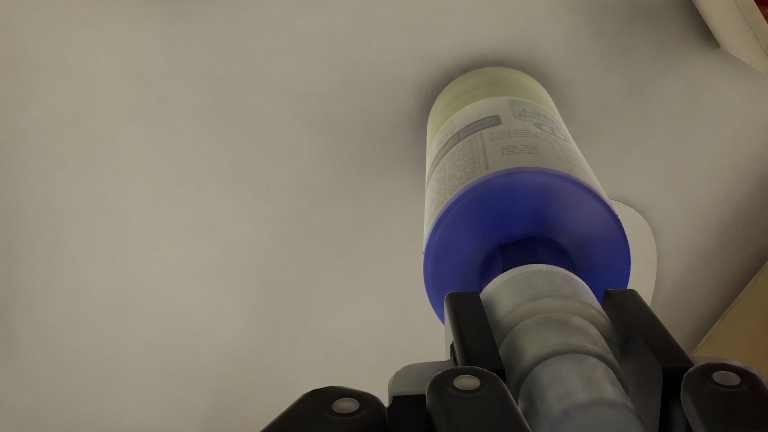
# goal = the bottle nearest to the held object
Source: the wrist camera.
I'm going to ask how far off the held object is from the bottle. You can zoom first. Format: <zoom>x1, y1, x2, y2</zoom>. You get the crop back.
<zoom>380, 112, 700, 432</zoom>
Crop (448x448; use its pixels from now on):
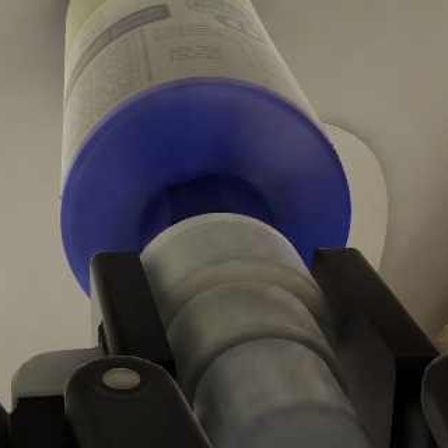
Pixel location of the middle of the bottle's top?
(215, 271)
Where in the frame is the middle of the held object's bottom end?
(215, 299)
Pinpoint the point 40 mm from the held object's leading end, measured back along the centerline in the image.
(279, 438)
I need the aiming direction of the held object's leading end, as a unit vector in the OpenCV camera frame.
[-0.01, -0.28, 0.96]
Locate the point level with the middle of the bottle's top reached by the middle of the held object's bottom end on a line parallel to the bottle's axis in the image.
(206, 259)
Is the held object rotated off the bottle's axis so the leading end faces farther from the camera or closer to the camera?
farther
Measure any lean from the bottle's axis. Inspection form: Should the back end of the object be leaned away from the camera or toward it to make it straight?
The back end should be leaned 5° away from the camera.
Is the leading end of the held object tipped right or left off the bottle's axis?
left
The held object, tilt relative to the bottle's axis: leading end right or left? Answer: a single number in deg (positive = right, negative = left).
-5
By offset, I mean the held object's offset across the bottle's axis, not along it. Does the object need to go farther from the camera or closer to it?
Farther from the camera, by 2 mm.
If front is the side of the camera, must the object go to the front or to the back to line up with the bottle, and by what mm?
To the back, 2 mm.
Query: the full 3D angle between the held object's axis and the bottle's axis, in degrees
7°
